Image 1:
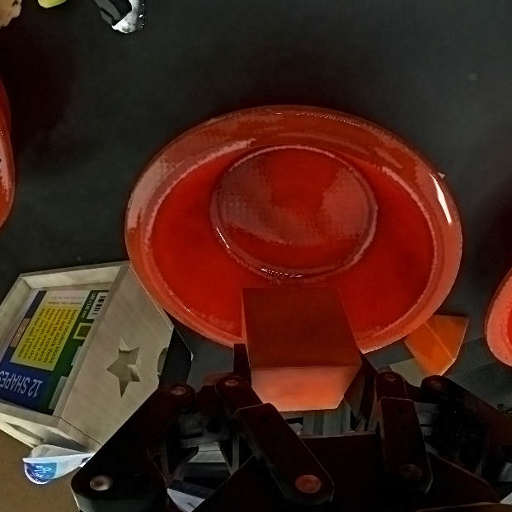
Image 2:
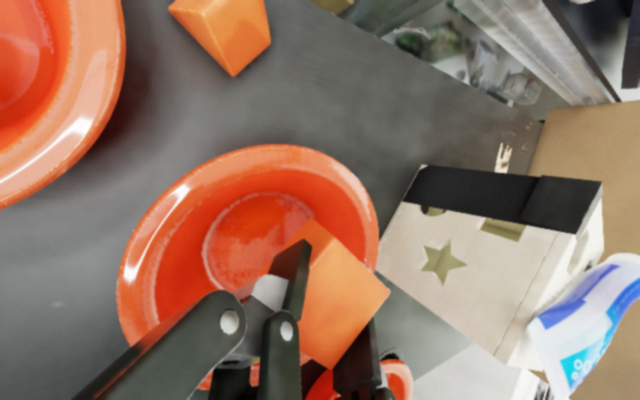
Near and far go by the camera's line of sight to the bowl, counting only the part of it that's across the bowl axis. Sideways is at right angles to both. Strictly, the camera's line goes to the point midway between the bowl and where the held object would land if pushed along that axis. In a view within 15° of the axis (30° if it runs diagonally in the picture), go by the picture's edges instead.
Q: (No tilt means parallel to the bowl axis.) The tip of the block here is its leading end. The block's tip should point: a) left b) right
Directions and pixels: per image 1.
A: b
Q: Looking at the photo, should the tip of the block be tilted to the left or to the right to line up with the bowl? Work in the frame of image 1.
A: To the right.
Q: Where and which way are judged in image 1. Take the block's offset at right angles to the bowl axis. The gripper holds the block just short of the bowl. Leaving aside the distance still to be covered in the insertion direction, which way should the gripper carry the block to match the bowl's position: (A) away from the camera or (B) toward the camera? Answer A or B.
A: B
